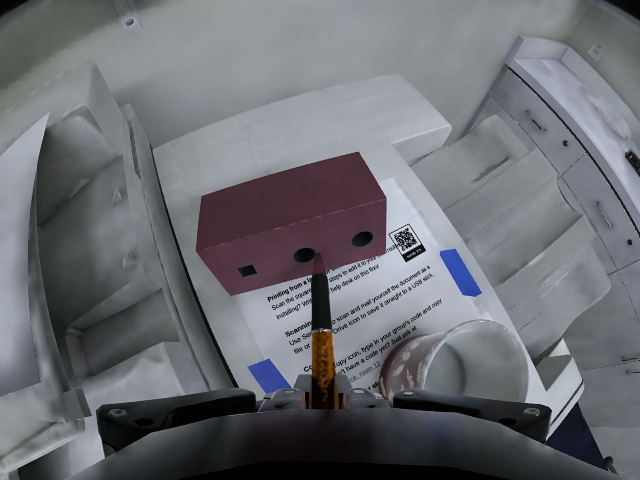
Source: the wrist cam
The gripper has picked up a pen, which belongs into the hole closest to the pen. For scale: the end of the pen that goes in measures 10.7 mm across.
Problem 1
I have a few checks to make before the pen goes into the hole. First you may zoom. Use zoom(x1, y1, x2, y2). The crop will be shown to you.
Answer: zoom(270, 220, 370, 320)
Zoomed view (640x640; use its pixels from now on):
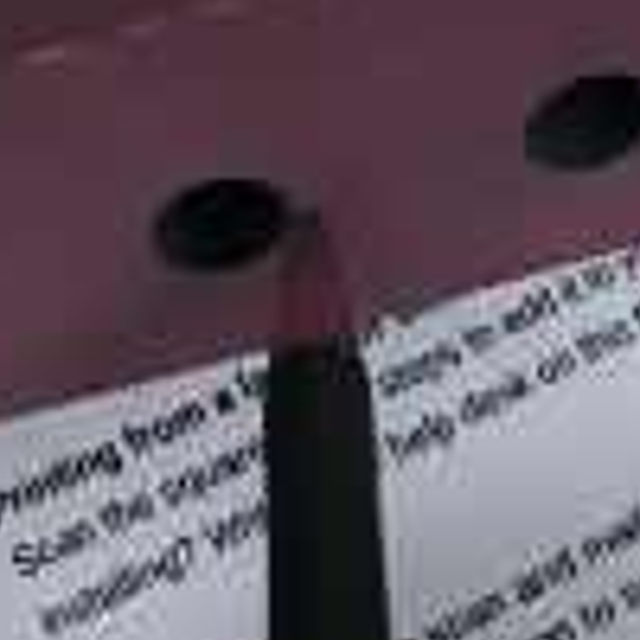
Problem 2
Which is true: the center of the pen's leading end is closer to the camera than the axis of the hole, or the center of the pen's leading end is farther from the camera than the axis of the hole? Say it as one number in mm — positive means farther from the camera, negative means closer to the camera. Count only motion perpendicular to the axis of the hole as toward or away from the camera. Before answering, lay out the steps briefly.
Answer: Leading end at (309, 218), hole at (220, 226)
Gap along the axis ≈ 3.8 mm
Pushed straight in, it lands at (301, 190)
Its miss has a component of 14.7 px closer to the camera
Scale that way ≈ 6.02 px/mm
Offset = 14.7 / 6.02 = 2.4 mm
Answer: -2.4
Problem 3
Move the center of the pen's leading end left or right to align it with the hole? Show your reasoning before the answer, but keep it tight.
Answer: Leading end at (309, 218), hole at (220, 226)
Gap along the axis ≈ 3.8 mm
Pushed straight in, it lands at (301, 190)
Its miss has a component of 87.2 px right
Scale that way ≈ 9.63 px/mm
Offset = 87.2 / 9.63 = 9.1 mm
Answer: Left
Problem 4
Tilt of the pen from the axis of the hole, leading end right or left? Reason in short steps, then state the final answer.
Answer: Leading end at (309, 218)
30 mm back along its center line: (320, 474)
If it were straight, that would be at (378, 463)
The difference has a component of 58.1 px left
At about 10.79 px/mm, that's 58.1 / 10.79 = 5.4 mm
Its back end leans asin(5.4 / 30) = 10° that way, so its leading end points right
Answer: Right
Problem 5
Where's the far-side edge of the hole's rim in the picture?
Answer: (233, 268)
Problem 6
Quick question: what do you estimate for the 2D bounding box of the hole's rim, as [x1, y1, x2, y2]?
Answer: [149, 178, 291, 271]
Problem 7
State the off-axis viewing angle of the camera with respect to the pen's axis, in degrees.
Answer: 53°
